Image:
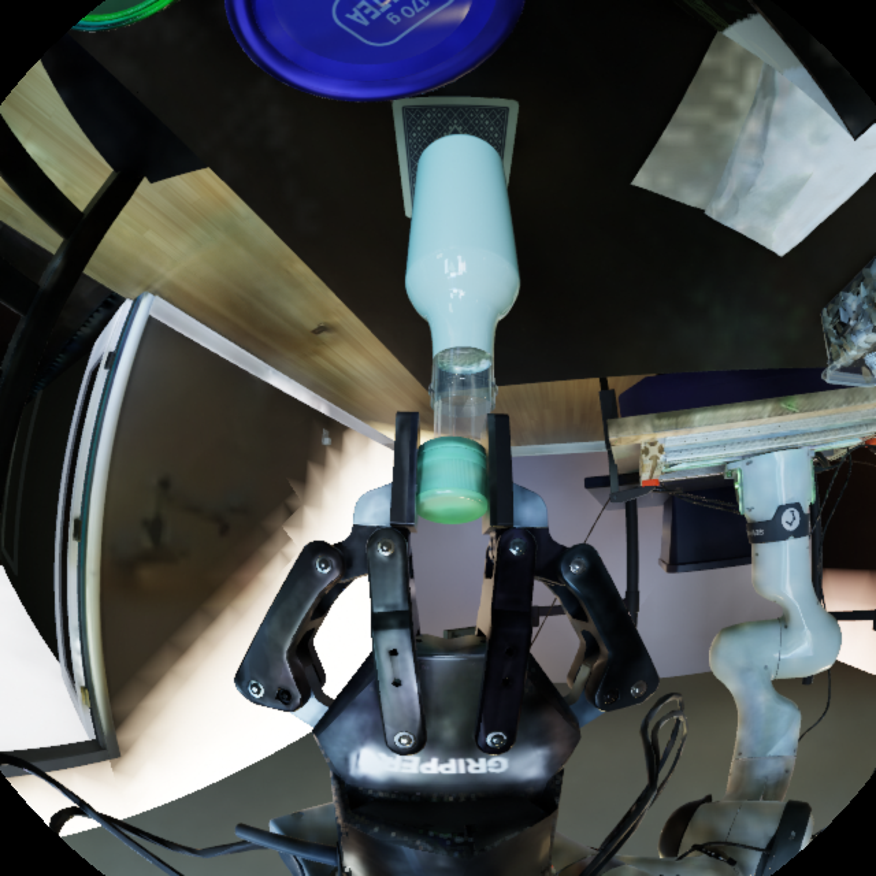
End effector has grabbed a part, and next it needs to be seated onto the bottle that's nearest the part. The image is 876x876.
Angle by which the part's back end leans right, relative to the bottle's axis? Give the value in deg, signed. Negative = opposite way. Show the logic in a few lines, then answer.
Leading end at (451, 457)
20 mm back along its center line: (450, 509)
If it were straight, that would be at (450, 514)
The difference has a component of 0.5 px right
At about 3.04 px/mm, that's 0.5 / 3.04 = 0.2 mm
Its back end leans asin(0.2 / 20) = 1° that way, so its leading end points left
=> 1
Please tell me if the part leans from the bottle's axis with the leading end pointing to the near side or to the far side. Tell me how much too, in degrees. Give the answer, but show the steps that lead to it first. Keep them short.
If it were straight, the part would be seen about 77° from end-on
It's seen about 57° from end-on
Its back end leans 77 - 57 = 20° to the near side, so its leading end points to the far side
=> far side, 20°
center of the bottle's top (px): (462, 442)
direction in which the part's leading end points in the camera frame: [0.03, -0.81, 0.58]
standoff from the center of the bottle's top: 4.7 mm
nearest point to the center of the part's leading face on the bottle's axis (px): (462, 455)
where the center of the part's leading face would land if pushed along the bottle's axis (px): (451, 444)
